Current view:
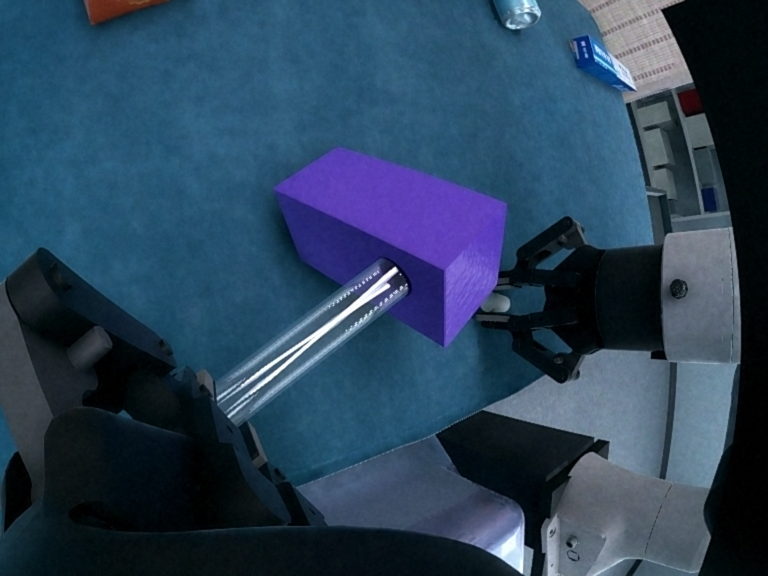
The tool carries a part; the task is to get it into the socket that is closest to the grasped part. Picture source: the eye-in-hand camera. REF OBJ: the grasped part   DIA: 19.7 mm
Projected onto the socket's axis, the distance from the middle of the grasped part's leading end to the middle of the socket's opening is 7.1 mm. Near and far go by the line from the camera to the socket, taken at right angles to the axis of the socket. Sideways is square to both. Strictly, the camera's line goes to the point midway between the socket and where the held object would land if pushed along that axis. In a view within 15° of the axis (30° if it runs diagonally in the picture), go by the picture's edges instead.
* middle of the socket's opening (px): (391, 276)
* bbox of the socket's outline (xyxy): [372, 256, 411, 296]
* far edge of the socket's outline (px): (383, 284)
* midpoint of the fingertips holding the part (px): (209, 418)
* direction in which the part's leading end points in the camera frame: [0.74, -0.57, 0.35]
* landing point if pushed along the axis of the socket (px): (403, 267)
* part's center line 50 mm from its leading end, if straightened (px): (312, 354)
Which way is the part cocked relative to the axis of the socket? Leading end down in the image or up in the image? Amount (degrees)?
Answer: down, 6°
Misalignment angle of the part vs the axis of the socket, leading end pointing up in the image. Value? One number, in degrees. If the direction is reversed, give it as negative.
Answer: -6
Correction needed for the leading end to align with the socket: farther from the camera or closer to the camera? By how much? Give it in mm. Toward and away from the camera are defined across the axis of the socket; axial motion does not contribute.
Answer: farther, 14.4 mm
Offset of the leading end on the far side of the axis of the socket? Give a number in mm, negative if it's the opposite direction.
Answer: -14.4
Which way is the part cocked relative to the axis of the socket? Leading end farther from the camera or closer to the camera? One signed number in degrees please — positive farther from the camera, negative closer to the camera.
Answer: -5
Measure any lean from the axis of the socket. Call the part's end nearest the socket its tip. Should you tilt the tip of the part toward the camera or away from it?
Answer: away
